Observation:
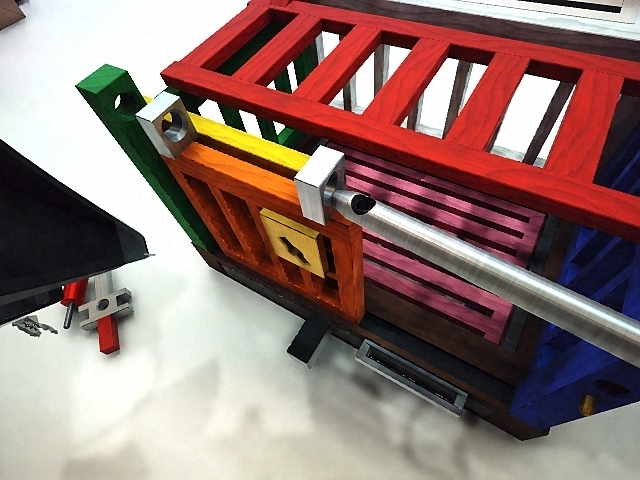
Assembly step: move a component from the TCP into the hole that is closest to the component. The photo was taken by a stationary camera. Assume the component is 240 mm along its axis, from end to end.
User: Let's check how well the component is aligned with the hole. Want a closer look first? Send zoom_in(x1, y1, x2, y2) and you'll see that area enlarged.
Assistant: zoom_in(290, 130, 430, 270)
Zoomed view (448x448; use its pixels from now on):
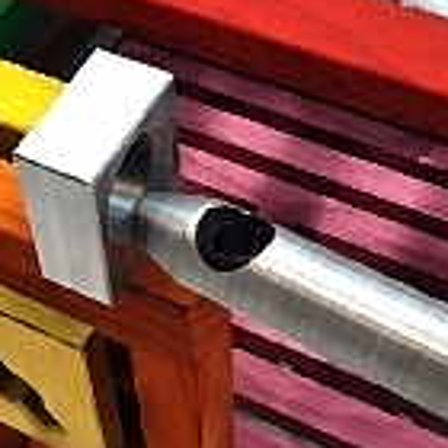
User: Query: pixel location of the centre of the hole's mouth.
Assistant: (139, 183)
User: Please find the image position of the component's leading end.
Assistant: (143, 214)
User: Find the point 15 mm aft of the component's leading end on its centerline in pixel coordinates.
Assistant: (288, 284)
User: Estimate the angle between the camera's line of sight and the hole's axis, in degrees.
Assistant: 67
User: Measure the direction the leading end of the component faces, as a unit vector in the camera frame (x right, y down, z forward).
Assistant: [-0.78, -0.44, 0.45]
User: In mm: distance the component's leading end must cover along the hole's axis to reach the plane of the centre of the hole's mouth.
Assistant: 1.3 mm
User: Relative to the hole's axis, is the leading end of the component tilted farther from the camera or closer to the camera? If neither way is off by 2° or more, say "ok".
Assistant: farther
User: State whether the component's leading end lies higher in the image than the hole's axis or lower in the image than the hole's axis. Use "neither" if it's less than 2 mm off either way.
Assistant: lower
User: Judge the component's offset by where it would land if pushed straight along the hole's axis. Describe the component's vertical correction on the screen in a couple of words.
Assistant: Move it up
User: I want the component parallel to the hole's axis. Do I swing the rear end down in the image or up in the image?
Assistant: up
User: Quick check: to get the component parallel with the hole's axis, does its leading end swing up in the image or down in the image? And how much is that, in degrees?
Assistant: 4° down
